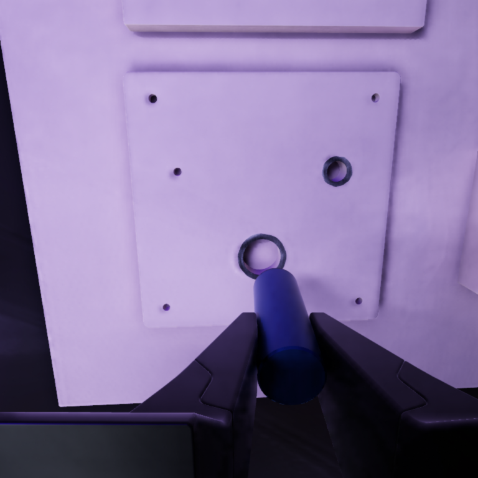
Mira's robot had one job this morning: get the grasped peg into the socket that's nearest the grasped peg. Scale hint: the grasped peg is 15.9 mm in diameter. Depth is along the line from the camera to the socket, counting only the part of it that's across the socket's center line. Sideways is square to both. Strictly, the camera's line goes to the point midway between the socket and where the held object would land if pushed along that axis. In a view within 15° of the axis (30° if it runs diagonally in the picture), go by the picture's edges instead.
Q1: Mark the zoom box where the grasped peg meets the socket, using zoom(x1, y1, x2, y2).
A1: zoom(160, 190, 360, 390)
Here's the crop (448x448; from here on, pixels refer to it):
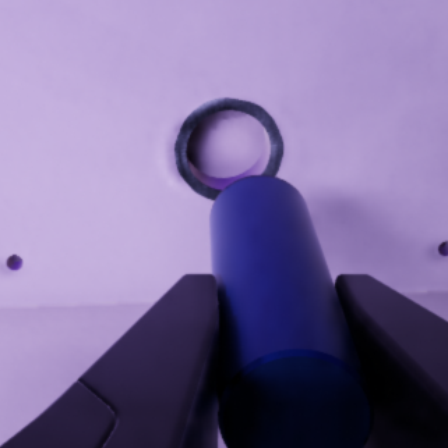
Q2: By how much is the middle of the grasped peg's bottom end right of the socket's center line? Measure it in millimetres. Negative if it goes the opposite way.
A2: 0.6
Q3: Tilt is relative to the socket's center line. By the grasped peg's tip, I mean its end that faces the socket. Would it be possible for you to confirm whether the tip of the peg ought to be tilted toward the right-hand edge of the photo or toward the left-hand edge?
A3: It ought to be tilted toward the left-hand edge.
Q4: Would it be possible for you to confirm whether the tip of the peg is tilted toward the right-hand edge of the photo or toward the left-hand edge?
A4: It is tilted toward the right-hand edge.
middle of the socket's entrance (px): (228, 151)
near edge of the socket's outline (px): (213, 113)
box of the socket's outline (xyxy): [186, 110, 271, 191]
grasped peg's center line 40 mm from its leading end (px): (286, 366)
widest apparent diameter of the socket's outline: 85 px
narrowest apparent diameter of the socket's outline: 80 px
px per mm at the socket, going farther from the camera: 4.7
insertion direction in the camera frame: [-0.06, -0.26, 0.96]
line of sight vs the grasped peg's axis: 24 degrees
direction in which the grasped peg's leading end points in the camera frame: [0.02, -0.28, 0.96]
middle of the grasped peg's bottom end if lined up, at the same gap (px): (254, 219)
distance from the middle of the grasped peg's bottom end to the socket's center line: 0.7 mm
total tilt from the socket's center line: 5 degrees
